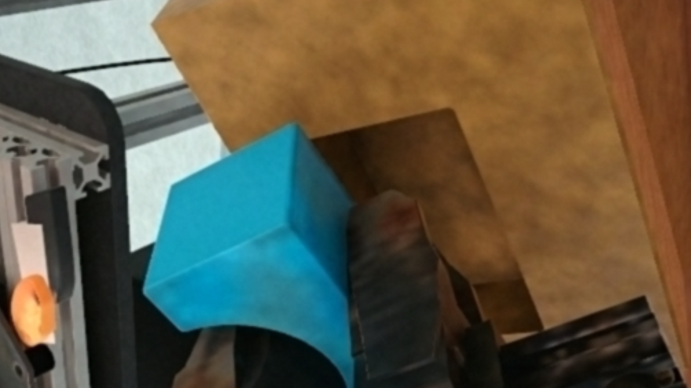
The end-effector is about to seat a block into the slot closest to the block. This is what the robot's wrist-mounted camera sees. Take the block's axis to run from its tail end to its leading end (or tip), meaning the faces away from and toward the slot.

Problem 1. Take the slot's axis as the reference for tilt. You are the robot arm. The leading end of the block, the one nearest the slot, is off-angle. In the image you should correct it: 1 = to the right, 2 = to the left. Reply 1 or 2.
1
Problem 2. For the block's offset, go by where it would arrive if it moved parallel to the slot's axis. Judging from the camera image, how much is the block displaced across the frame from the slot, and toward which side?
22.1 mm toward the left
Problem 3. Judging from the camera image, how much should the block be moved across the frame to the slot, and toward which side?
22.1 mm toward the right
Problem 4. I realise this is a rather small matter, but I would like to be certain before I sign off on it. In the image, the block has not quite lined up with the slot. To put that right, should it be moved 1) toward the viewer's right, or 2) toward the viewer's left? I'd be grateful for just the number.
1
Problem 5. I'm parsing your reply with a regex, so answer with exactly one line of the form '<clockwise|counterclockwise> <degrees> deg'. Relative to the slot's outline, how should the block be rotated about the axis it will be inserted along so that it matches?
clockwise 6 deg
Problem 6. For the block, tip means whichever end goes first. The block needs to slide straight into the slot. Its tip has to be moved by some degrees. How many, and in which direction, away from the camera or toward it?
7 degrees, toward the camera.
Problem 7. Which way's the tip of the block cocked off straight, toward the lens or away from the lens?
Away
